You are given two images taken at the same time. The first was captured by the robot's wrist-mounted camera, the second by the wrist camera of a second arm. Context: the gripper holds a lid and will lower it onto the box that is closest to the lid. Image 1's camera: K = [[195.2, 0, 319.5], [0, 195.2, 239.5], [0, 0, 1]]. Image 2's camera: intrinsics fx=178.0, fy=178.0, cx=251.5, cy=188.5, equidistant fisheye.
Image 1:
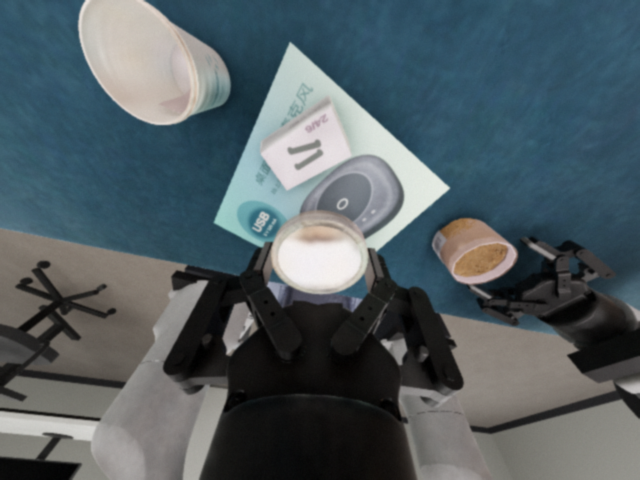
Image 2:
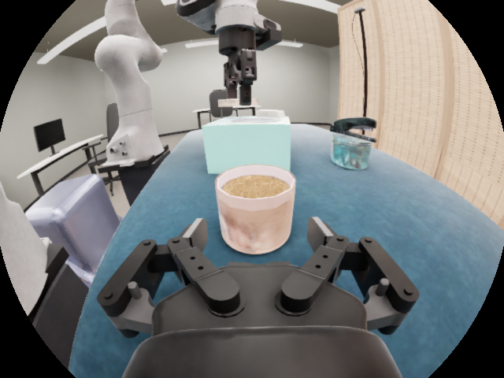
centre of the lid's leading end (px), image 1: (319, 251)
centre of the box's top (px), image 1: (321, 207)
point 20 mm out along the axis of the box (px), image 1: (320, 217)
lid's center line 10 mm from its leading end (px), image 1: (319, 258)
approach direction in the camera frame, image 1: [0.04, -0.59, 0.81]
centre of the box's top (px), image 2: (251, 118)
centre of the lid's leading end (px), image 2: (238, 105)
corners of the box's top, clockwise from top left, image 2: (201, 125), (227, 116), (288, 116), (290, 124)
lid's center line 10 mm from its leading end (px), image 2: (238, 101)
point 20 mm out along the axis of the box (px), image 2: (251, 109)
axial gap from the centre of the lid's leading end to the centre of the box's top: 30.4 mm
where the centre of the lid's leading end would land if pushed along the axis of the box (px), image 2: (238, 119)
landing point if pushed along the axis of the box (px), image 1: (320, 232)

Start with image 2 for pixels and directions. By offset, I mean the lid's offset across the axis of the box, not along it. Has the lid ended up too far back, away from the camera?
No

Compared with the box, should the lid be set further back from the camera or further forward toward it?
Further back

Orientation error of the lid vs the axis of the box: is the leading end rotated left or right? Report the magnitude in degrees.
2° left

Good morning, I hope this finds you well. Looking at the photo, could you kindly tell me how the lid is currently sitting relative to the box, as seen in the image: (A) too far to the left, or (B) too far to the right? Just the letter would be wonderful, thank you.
A

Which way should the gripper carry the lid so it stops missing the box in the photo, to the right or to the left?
It should carry it to the right.
